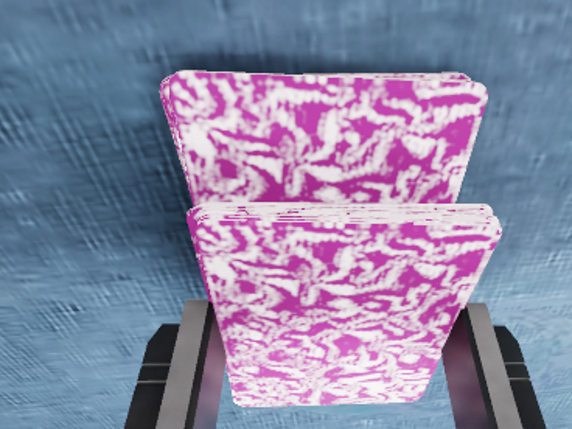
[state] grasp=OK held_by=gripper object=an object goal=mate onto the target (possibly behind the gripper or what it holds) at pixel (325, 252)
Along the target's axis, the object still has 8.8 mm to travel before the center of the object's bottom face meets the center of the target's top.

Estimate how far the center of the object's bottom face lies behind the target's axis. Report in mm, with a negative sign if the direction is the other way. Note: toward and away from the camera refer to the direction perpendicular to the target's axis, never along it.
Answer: +16
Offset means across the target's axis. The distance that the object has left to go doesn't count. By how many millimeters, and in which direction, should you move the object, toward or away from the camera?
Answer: 16 mm toward the camera
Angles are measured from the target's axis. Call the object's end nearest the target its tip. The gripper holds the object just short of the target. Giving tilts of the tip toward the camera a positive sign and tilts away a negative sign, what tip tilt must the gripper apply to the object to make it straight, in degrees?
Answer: -4°
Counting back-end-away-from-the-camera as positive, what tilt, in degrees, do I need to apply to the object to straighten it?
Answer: -4 degrees
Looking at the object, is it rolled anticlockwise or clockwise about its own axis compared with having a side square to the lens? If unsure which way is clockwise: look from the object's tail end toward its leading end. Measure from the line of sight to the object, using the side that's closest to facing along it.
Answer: clockwise
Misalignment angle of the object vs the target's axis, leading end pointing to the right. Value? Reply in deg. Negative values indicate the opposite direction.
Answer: +1
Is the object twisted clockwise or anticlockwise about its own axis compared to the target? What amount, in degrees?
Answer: 0°
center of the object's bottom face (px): (339,320)
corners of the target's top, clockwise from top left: (159,72), (489,85), (412,346), (226,353)
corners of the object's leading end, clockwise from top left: (187,197), (499,201), (421,386), (241,393)
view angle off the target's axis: 48°
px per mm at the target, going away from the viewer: 2.8
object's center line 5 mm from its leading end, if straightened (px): (340,337)
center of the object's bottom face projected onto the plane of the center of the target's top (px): (337,293)
